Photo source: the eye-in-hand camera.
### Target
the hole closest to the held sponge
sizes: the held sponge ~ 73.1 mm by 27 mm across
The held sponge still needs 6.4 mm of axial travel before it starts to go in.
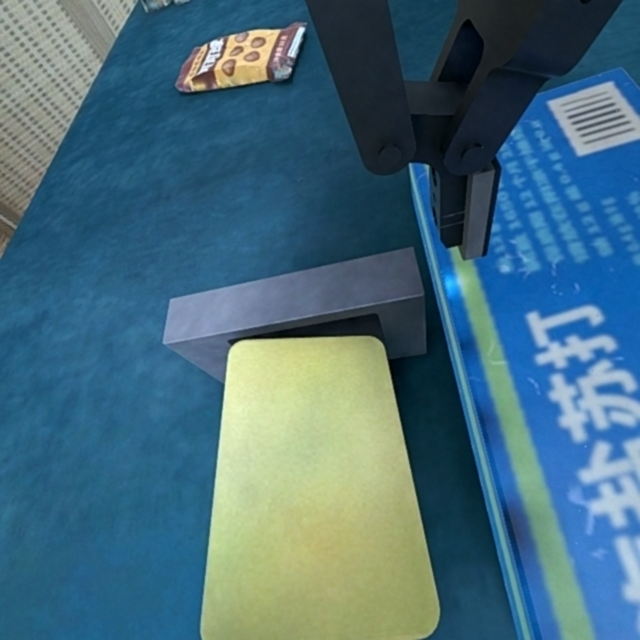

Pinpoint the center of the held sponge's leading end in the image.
[306, 351]
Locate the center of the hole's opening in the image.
[307, 340]
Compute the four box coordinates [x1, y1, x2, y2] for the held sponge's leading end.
[236, 333, 375, 367]
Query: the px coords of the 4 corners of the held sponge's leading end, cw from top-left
[236, 338], [375, 333], [367, 362], [243, 367]
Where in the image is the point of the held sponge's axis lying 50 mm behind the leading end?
[312, 451]
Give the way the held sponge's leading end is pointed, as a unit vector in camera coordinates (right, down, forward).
[-0.07, -0.79, 0.61]
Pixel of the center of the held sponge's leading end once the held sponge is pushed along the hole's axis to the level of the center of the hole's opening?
[306, 340]
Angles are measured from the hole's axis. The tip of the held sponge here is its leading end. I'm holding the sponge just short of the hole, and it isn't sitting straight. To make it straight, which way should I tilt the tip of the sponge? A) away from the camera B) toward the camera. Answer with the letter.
B
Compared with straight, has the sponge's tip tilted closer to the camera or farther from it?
Farther from the camera.
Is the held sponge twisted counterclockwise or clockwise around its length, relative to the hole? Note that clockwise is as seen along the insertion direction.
clockwise
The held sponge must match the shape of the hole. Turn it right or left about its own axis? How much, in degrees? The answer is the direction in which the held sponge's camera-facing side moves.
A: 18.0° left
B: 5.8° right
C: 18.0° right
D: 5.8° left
A
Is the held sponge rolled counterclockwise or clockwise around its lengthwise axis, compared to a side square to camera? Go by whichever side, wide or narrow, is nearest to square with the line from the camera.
clockwise
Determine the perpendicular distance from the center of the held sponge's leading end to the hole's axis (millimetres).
0.7 mm
